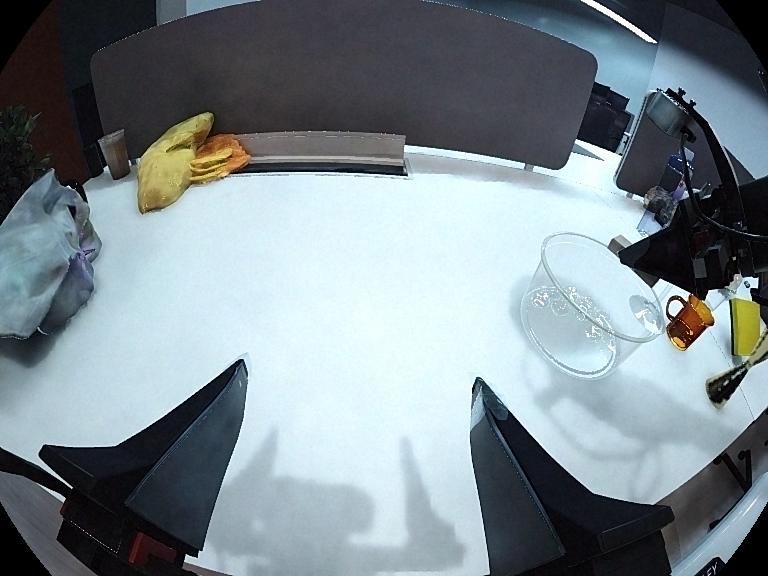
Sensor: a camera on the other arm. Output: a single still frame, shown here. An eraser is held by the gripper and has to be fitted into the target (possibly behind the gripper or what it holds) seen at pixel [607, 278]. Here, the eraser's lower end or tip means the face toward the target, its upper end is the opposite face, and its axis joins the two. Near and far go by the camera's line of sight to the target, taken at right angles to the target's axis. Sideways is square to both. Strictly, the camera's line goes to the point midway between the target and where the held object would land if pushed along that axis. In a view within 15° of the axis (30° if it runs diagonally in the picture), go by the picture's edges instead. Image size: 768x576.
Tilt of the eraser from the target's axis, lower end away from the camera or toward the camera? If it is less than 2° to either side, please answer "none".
away
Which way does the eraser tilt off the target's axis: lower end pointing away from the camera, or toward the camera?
away
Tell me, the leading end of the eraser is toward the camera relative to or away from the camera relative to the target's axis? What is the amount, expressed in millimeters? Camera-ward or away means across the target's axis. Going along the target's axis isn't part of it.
Unclear from this view: somewhere between 36 mm toward and 26 mm toward. I'd look again from closer, or from another side.
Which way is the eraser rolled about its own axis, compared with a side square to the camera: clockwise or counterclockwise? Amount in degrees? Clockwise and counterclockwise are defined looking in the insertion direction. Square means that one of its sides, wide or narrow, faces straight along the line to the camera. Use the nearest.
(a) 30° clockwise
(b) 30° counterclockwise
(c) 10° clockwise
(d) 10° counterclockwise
c
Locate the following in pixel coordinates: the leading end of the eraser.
(632, 264)
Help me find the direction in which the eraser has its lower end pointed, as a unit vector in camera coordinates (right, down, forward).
[-0.02, 0.70, 0.72]
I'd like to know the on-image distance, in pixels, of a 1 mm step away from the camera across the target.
0.4
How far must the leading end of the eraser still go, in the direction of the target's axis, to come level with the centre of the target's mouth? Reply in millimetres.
41 mm
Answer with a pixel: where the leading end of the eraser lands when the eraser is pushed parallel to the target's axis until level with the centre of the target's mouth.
(609, 299)
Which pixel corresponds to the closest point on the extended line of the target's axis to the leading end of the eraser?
(628, 245)
